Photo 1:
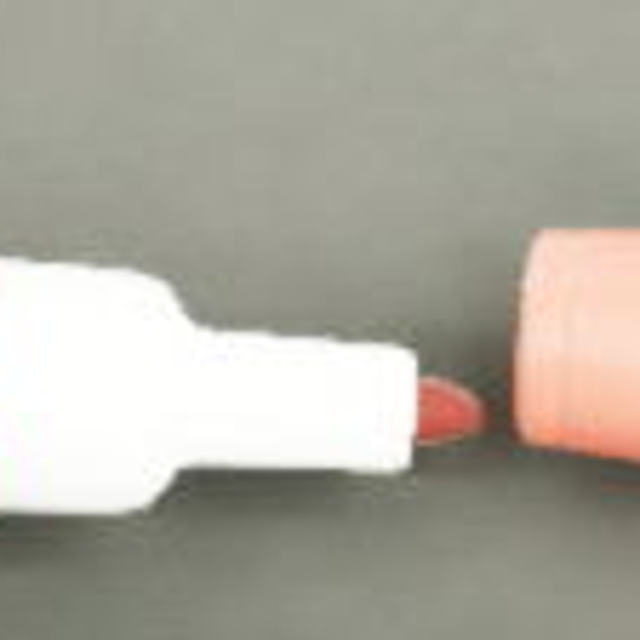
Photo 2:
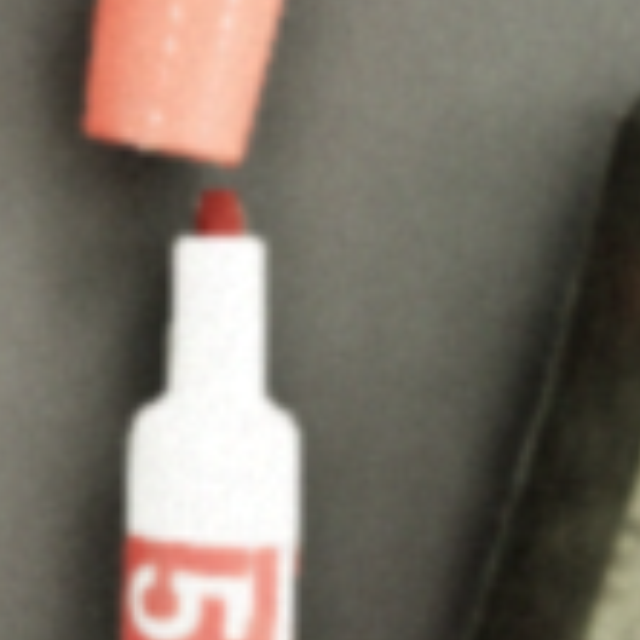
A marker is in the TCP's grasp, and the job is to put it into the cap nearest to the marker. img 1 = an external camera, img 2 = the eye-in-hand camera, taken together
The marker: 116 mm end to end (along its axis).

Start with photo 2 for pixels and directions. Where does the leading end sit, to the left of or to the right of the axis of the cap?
Right
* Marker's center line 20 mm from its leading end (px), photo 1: (201, 397)
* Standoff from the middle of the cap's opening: 2.7 mm
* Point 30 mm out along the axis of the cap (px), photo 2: (105, 438)
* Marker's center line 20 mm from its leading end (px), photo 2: (216, 386)
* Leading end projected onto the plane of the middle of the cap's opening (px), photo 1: (518, 417)
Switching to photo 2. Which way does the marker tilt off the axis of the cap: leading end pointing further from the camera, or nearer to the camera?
Further
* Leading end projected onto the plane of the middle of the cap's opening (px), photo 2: (224, 163)
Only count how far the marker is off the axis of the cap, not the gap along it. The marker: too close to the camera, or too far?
Too far
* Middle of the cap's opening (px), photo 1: (530, 336)
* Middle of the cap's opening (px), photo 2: (161, 149)
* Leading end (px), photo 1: (480, 414)
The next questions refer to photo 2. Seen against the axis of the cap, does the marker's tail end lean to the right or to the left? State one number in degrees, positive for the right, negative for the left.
10
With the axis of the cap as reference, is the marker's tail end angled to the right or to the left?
Right
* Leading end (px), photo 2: (219, 189)
